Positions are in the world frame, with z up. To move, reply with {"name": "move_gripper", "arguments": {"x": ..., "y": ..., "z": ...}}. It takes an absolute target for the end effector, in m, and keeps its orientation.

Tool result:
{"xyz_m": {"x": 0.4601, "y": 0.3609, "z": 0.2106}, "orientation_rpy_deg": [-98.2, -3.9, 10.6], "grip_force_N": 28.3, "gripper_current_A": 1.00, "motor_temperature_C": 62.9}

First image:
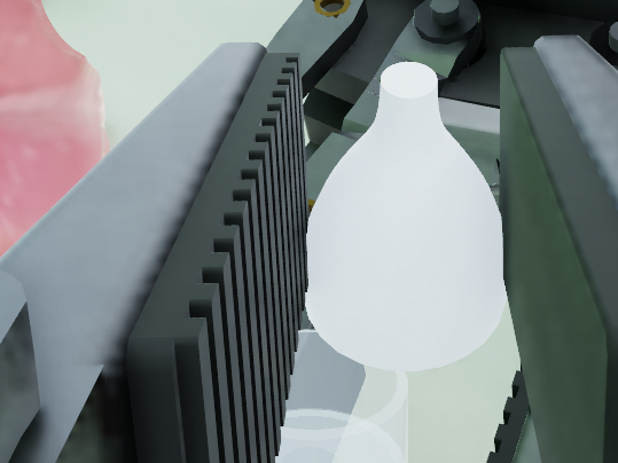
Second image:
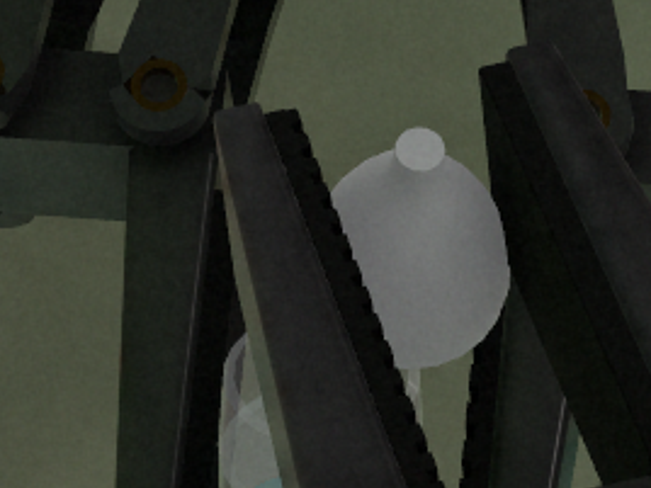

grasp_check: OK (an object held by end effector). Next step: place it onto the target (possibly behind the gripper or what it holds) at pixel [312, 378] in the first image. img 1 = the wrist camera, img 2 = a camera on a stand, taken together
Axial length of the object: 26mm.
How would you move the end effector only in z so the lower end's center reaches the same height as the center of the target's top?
{"name": "move_gripper", "arguments": {"x": 0.4601, "y": 0.3609, "z": 0.2011}}
